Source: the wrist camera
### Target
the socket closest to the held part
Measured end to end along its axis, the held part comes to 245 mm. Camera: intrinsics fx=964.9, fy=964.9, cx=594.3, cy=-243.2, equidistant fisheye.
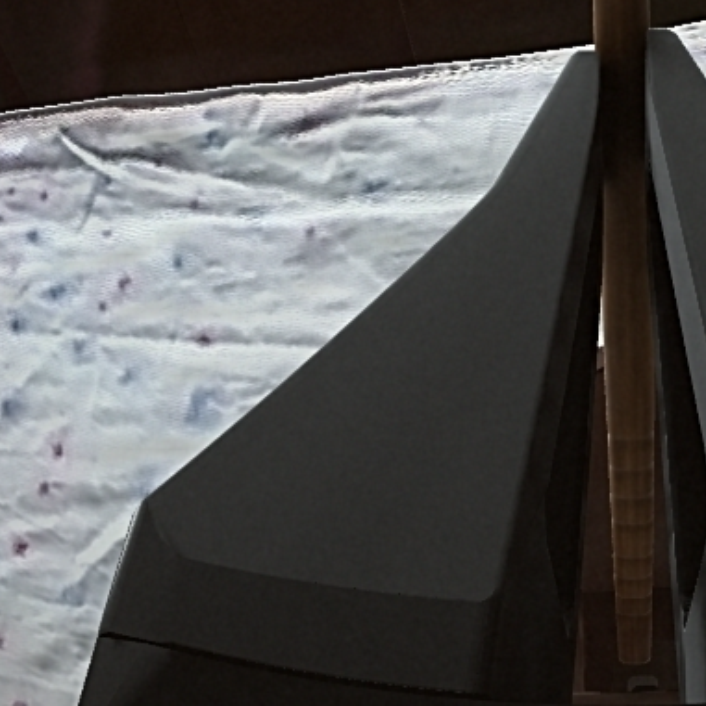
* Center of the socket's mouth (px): (642, 688)
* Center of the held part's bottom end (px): (634, 652)
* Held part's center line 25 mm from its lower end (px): (633, 609)
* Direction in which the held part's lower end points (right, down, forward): [0.03, 0.97, 0.25]
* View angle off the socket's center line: 12.9°
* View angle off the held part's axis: 22.5°
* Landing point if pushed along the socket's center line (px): (648, 693)
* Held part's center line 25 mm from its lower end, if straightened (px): (625, 624)

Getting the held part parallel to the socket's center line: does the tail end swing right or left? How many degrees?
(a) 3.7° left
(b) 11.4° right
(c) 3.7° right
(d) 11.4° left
a

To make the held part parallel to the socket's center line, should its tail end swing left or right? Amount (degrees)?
3.7° left

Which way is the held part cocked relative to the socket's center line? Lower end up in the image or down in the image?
Down

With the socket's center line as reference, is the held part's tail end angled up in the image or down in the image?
Up

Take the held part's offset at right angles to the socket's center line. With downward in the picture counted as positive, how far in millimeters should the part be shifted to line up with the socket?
-2 mm
